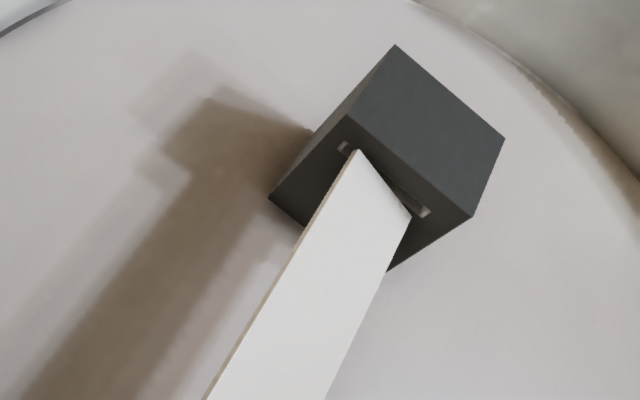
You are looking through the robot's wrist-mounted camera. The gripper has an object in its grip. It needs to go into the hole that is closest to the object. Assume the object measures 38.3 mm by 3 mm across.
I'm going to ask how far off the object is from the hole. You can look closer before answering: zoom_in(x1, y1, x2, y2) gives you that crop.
zoom_in(210, 60, 540, 390)
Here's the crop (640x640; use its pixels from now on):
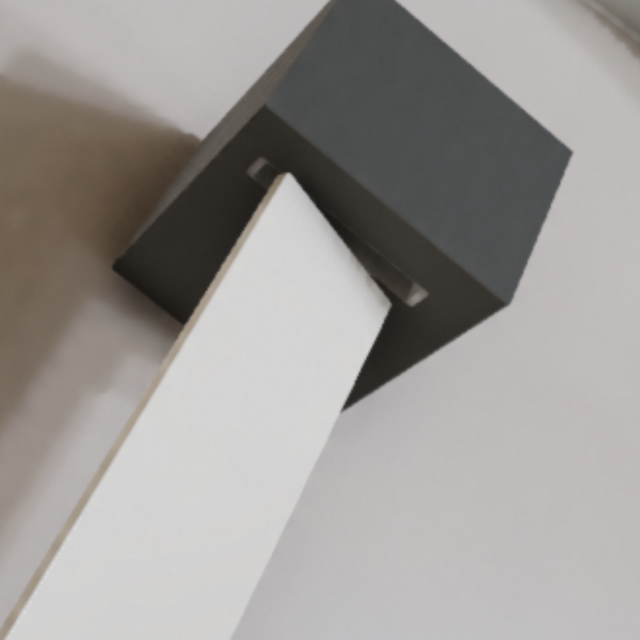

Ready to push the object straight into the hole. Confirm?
Not yet. Turn the object 19.4 deg counterclockwise, as seen from its tail end. Then push it straight in.
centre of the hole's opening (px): [337, 233]
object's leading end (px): [337, 239]
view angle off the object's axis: 48.6 deg

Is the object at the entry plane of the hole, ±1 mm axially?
yes
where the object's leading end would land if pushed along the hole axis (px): [339, 236]
